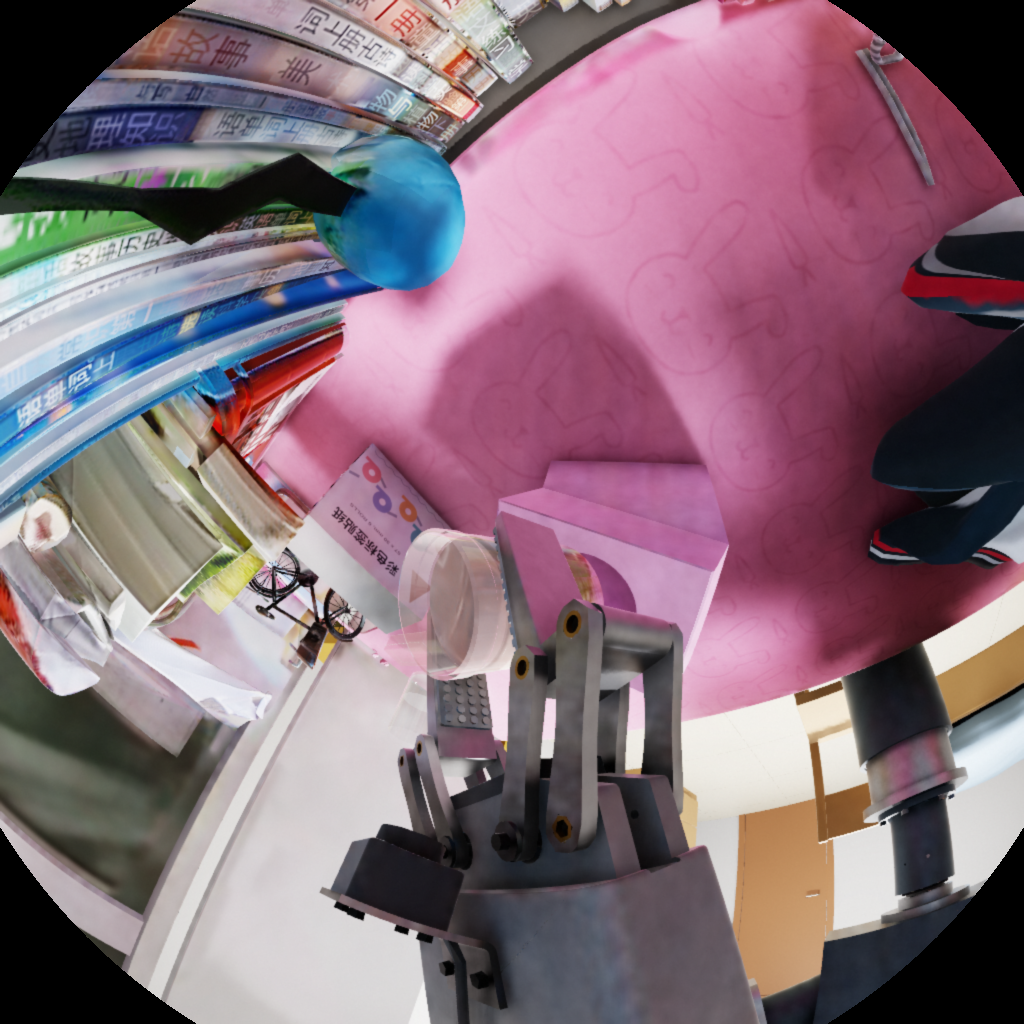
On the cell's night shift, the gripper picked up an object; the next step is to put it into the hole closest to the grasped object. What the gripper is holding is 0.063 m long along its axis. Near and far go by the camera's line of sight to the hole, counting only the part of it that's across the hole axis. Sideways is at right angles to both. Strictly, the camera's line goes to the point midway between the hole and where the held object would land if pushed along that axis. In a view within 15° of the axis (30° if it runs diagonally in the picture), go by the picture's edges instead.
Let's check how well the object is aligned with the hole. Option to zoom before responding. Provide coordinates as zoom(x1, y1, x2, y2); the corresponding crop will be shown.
zoom(390, 420, 680, 710)
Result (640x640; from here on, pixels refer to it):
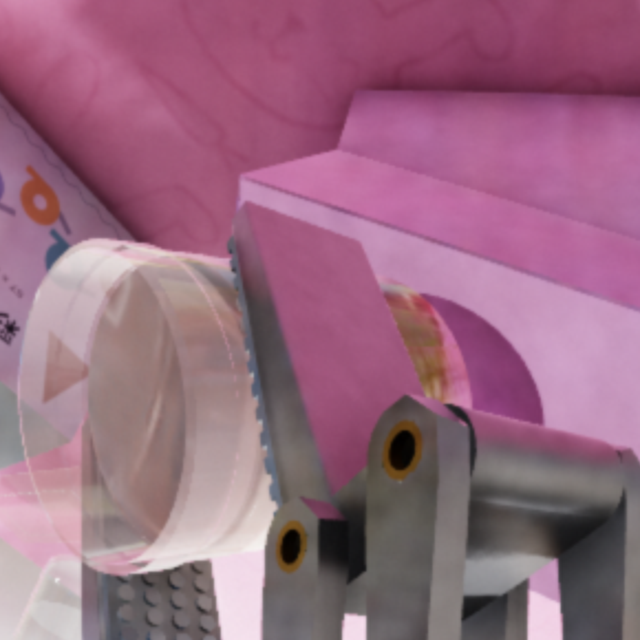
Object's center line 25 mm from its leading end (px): (272, 402)
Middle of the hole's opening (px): (427, 404)
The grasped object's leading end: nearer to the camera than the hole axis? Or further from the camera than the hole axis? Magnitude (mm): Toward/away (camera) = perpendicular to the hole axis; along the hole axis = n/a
8 mm nearer
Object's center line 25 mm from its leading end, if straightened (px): (294, 448)
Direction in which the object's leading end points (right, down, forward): [0.76, 0.12, 0.63]
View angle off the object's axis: 44 deg
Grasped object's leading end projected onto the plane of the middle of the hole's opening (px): (429, 357)
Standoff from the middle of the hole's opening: 27 mm
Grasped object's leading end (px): (367, 400)
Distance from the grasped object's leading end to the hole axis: 12 mm
